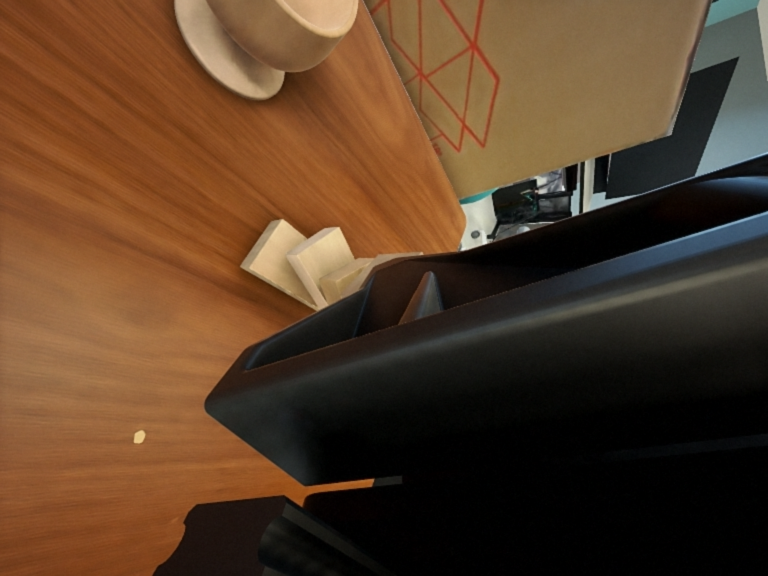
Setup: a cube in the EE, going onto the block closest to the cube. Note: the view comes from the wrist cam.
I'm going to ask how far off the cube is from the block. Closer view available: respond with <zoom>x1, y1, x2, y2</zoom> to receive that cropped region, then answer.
<zoom>300, 200, 450, 350</zoom>
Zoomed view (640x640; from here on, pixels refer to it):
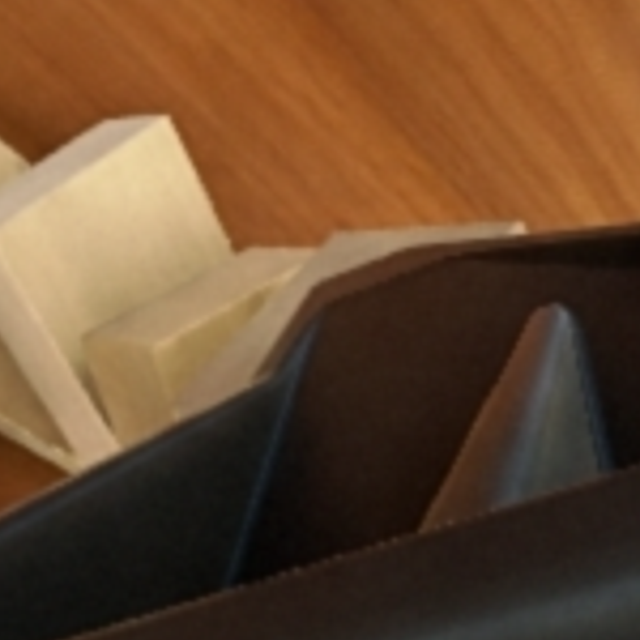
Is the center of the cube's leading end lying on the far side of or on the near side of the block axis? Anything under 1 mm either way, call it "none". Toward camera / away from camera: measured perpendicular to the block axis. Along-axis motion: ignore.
none
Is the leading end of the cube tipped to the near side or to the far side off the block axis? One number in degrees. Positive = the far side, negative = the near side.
7
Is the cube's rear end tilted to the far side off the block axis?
No
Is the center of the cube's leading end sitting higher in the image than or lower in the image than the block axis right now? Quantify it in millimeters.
0.2 mm higher
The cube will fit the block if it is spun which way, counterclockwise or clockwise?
clockwise
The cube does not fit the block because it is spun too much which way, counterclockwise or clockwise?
counterclockwise
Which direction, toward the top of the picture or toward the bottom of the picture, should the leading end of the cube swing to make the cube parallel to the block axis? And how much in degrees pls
1° up
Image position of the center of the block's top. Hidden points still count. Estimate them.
(281, 403)
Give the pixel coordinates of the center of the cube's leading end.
(324, 409)
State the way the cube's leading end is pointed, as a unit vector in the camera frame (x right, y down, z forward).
[-0.64, -0.08, 0.76]
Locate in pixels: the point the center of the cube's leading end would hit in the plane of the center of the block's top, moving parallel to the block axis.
(284, 401)
